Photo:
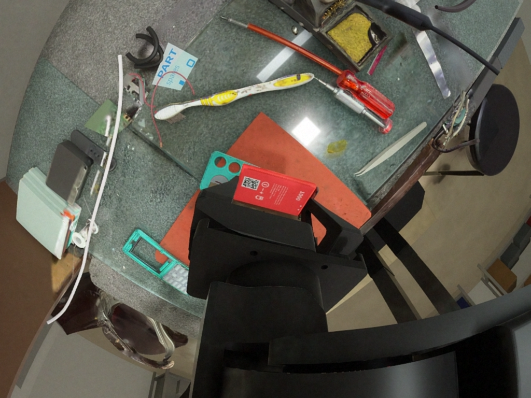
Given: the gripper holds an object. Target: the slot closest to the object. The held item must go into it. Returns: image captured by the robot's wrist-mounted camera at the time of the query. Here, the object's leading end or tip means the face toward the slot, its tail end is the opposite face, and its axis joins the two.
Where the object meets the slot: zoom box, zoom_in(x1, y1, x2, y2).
zoom_in(180, 140, 340, 300)
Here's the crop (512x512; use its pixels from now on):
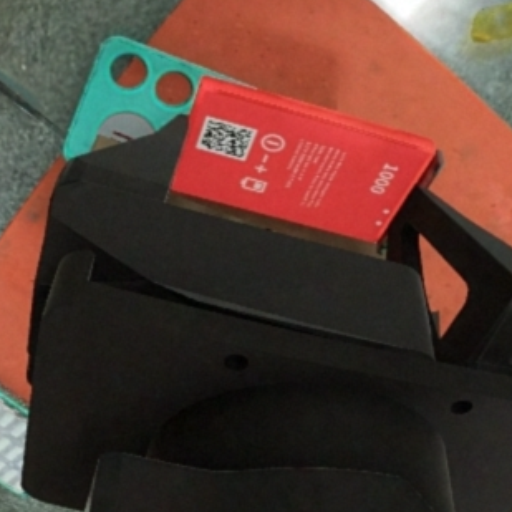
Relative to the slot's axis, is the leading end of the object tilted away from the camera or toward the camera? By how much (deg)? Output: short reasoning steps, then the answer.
If it were straight, the object would be seen about 53° from end-on
It's seen about 44° from end-on
Its tail end leans 53 - 44 = 9° toward the camera, so its leading end points away from the camera
=> away, 9 degrees
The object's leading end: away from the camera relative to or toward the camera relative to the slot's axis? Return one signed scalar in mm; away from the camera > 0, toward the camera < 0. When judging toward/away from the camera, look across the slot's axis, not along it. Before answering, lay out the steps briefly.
Leading end at x=278, y=215, slot at x=244, y=228
Gap along the axis ≈ 4.4 mm
Pushed straight in, it lands at x=272, y=225
Its miss has a component of 16.9 px away from the camera
Scale that way ≈ 2.05 px/mm
Offset = 16.9 / 2.05 = 8.2 mm
=> 8.2
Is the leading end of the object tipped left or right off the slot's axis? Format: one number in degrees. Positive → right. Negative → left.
4
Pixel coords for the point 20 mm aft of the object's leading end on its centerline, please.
x=299, y=171
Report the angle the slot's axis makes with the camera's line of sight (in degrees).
51 degrees
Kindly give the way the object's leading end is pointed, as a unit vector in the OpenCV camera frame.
[-0.30, 0.65, 0.70]
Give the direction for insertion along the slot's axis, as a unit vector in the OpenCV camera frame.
[-0.42, 0.70, 0.58]
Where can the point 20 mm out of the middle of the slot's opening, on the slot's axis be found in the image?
x=272, y=181
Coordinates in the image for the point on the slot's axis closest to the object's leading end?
x=250, y=218
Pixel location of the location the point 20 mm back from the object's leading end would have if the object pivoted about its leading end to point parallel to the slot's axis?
x=307, y=168
